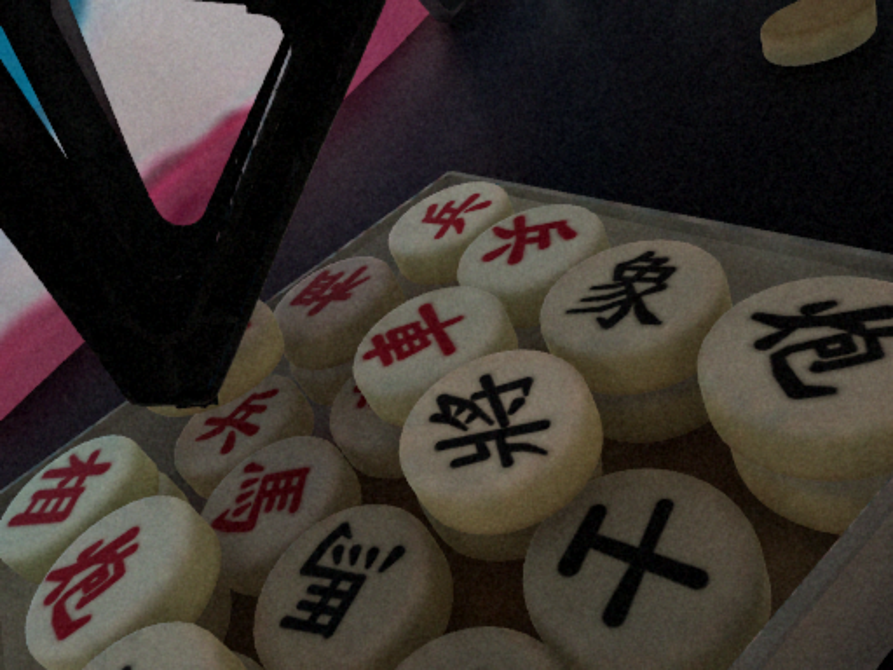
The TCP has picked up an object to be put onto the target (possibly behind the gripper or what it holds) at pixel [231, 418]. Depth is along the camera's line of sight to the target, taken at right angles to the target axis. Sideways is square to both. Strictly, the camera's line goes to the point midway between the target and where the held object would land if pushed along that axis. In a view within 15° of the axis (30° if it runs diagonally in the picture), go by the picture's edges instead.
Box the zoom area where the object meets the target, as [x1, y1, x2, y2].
[120, 270, 420, 570]
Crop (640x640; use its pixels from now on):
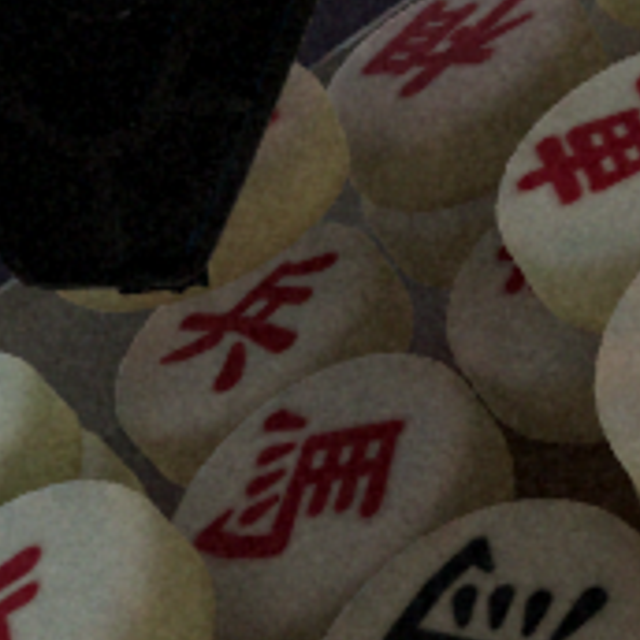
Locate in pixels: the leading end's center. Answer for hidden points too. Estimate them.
(208, 220)
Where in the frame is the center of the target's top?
(238, 316)
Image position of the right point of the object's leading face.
(345, 146)
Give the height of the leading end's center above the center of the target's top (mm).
9.8
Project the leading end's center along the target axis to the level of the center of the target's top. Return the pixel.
(270, 299)
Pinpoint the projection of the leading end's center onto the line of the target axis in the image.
(174, 237)
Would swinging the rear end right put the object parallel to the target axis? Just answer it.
No
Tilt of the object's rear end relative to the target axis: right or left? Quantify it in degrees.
9° right
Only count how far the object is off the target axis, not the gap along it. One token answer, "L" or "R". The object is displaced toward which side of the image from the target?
R
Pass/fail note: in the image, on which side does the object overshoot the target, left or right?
Right
